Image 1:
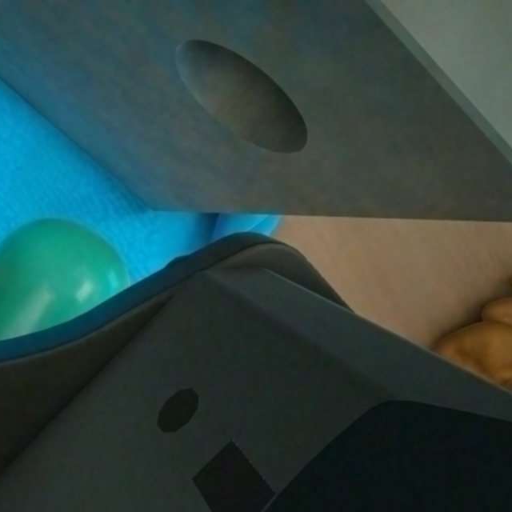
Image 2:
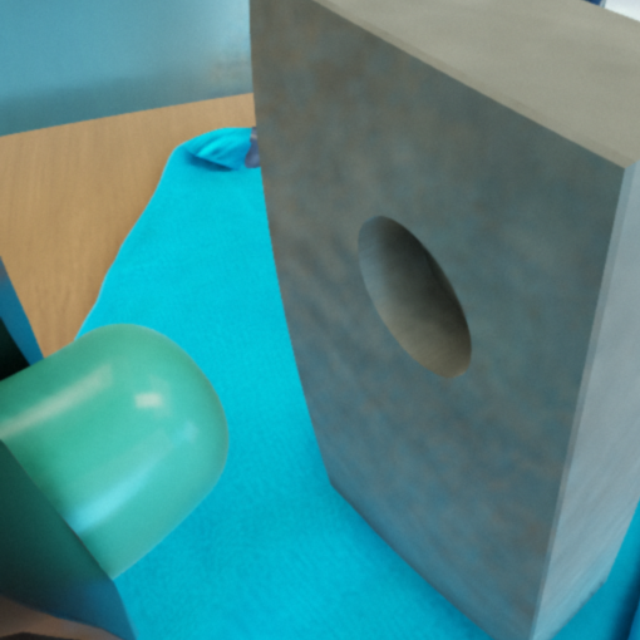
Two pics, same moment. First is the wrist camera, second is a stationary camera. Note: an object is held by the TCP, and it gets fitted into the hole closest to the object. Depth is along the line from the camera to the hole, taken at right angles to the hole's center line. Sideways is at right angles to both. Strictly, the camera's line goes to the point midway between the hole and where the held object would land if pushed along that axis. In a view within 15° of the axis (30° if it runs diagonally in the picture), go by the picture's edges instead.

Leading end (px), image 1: (109, 243)
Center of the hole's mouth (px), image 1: (238, 100)
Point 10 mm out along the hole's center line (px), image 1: (197, 154)
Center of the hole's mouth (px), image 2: (409, 299)
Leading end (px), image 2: (214, 388)
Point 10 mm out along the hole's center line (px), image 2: (348, 333)
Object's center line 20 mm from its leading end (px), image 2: (73, 453)
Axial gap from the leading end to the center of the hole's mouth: 0.0283 m
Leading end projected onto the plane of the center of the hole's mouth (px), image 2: (398, 292)
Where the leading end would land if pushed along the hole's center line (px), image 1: (226, 90)

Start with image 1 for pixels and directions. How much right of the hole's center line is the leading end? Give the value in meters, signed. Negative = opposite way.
-0.0024

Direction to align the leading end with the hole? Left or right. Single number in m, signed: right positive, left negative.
0.0024

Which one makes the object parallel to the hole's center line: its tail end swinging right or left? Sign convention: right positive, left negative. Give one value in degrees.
8.4

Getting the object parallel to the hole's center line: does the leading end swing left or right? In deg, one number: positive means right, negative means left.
-8.4

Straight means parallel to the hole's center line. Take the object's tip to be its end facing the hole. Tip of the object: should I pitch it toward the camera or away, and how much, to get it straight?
Away, 4.1°

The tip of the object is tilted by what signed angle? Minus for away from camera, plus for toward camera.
+4.1°
